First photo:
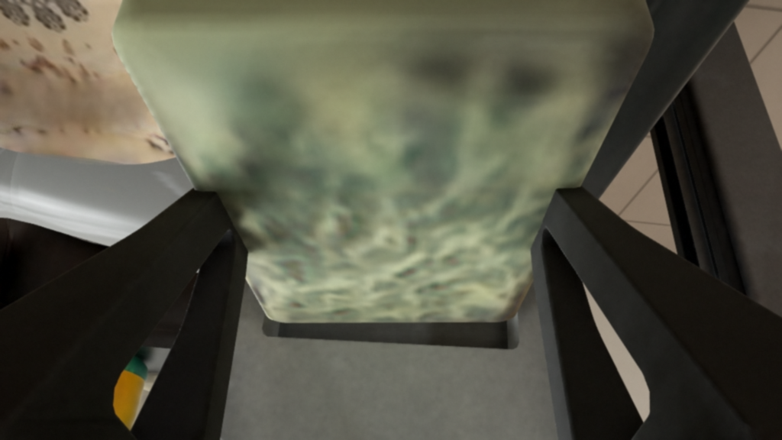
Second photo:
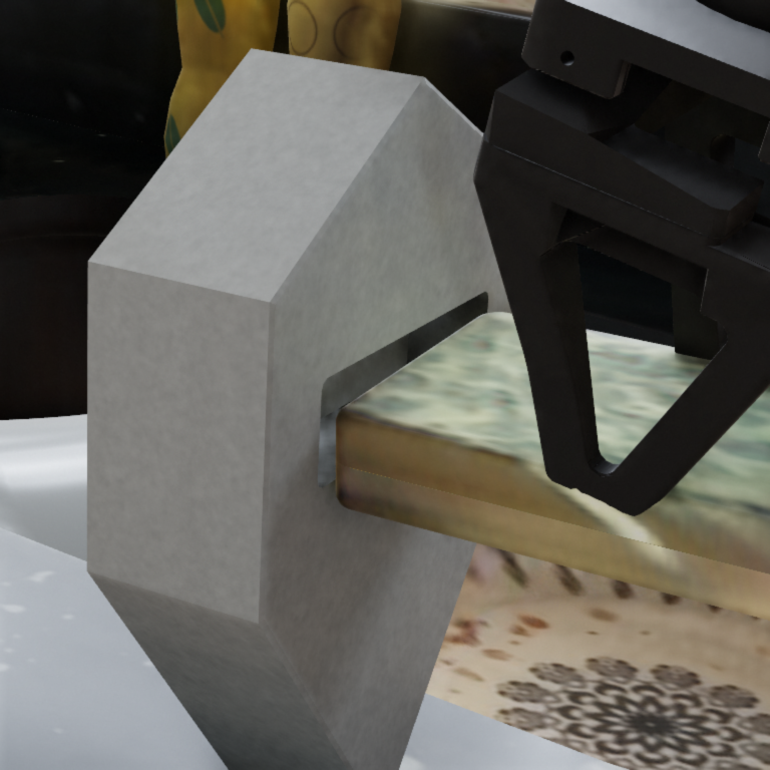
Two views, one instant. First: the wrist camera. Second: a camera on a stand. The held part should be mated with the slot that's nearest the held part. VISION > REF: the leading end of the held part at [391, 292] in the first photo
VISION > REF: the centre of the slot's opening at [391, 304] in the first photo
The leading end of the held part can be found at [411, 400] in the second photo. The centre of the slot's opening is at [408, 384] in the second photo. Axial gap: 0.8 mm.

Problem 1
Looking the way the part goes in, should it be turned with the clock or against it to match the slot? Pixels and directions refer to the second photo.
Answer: With it

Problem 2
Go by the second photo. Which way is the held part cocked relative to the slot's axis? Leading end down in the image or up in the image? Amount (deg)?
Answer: 0°

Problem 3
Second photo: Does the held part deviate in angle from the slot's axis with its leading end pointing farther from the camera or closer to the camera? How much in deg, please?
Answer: farther, 1°

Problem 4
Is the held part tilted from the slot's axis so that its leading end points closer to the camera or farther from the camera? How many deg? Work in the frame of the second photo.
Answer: farther, 1°

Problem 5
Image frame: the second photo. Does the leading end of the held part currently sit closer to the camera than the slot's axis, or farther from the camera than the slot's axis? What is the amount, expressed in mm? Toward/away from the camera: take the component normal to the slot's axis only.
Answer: farther, 2 mm
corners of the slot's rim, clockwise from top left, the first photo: [274, 263], [515, 274], [519, 349], [260, 336]
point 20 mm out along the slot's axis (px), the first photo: [389, 276]
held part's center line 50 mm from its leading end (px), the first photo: [388, 206]
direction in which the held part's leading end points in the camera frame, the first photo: [0.01, 0.50, 0.87]
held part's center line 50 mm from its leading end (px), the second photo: [625, 450]
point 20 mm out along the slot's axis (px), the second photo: [492, 404]
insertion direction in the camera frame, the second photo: [-0.88, -0.21, 0.44]
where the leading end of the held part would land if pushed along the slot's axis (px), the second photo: [407, 399]
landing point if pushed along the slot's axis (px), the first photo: [391, 293]

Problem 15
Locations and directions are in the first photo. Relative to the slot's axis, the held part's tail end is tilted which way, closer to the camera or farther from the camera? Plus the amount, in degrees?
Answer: closer, 1°
